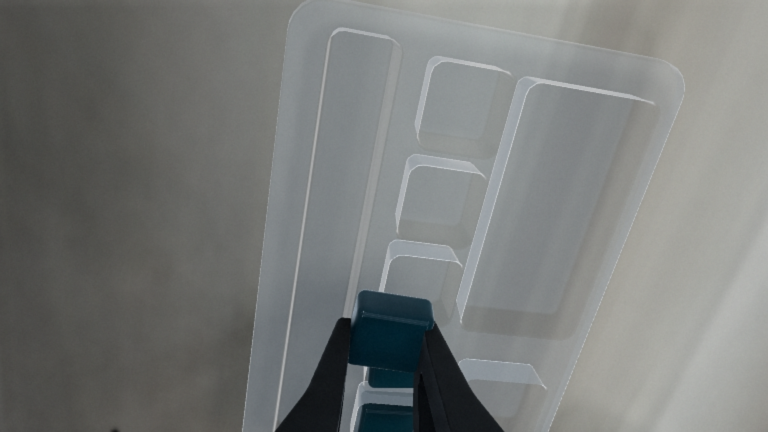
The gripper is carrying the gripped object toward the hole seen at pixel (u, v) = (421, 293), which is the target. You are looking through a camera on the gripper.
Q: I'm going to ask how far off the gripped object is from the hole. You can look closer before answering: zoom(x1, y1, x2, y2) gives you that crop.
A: zoom(270, 140, 530, 400)
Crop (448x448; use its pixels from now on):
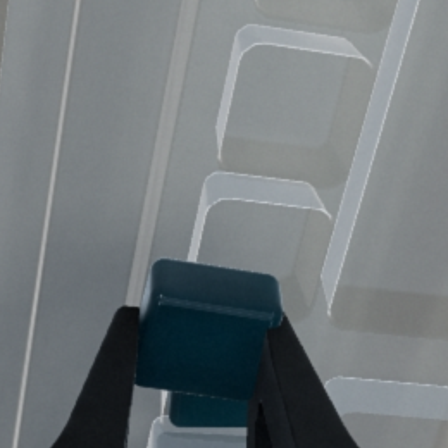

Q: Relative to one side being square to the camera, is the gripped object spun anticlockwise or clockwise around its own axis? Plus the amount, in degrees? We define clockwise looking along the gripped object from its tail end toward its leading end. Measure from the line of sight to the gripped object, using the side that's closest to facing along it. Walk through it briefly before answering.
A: Across its leading end, its midline runs from (141, 299) to (264, 317)
Square to the camera, that would run from (140, 310) to (266, 306)
So it's rolled about 14° clockwise
=> Clockwise, 14°

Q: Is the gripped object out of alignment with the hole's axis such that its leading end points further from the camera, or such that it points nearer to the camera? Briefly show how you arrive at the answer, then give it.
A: If it were straight, the gripped object would be seen about 36° from end-on
It's seen about 42° from end-on
Its tail end leans 42 - 36 = 6° further from the camera, so its leading end points nearer to the camera
=> Nearer

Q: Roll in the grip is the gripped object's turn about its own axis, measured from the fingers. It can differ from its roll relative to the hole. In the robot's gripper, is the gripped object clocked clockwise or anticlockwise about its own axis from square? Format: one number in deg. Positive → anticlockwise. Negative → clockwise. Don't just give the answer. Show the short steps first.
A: Across its leading end, its midline runs from (141, 299) to (264, 317)
Square in the fingers, that would run from (140, 304) to (266, 313)
So it's rolled about 6° clockwise
=> -6
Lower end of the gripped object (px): (203, 308)
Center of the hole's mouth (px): (260, 263)
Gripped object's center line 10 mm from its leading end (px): (205, 353)
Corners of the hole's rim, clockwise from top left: (209, 197), (339, 213), (307, 325), (183, 312)
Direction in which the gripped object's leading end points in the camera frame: [-0.02, -0.54, 0.84]
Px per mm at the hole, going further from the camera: 4.9
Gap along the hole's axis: 11.3 mm
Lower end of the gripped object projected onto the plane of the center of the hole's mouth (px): (197, 269)
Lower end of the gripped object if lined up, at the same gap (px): (270, 302)
